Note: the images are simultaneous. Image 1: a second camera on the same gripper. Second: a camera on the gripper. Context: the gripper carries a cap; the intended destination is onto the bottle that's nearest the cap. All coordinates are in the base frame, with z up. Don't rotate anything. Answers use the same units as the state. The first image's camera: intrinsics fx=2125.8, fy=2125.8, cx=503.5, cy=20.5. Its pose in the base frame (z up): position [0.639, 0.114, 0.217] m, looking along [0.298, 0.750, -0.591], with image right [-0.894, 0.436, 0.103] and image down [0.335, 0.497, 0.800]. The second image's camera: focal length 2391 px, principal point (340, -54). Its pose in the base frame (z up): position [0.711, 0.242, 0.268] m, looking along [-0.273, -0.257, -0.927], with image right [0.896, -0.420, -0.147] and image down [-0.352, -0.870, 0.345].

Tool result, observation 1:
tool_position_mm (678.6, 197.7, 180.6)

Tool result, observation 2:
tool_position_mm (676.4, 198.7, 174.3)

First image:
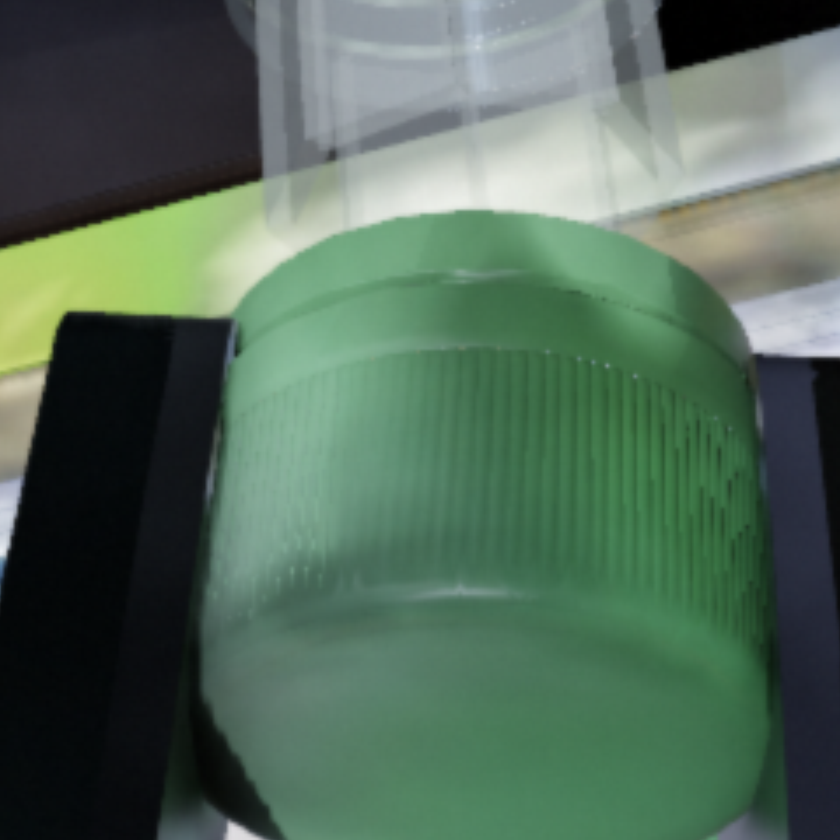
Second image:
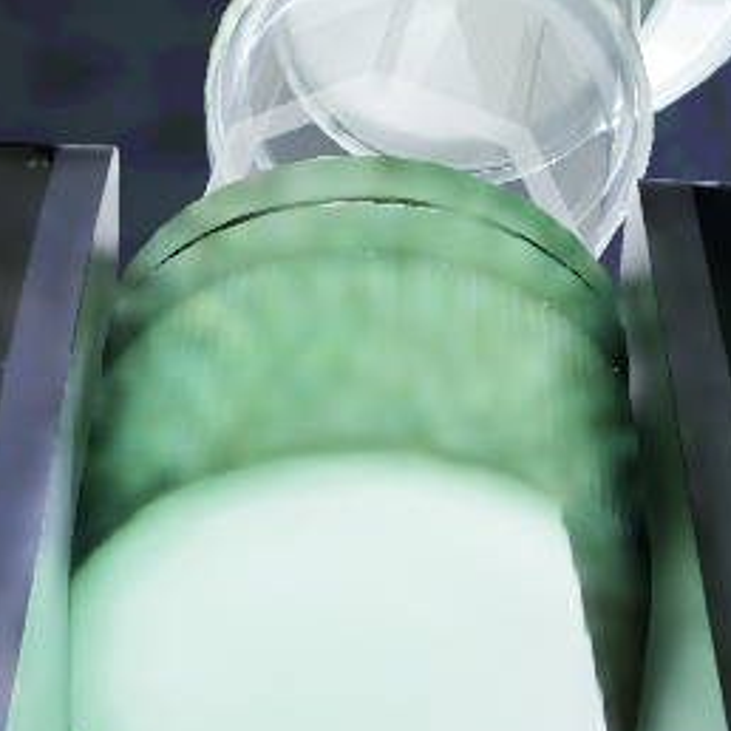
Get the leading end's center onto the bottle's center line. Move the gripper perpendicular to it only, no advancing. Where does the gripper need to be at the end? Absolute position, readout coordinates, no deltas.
(676.3, 199.4, 174.3)
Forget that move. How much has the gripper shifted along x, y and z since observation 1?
(-2.2, 1.0, -6.3)
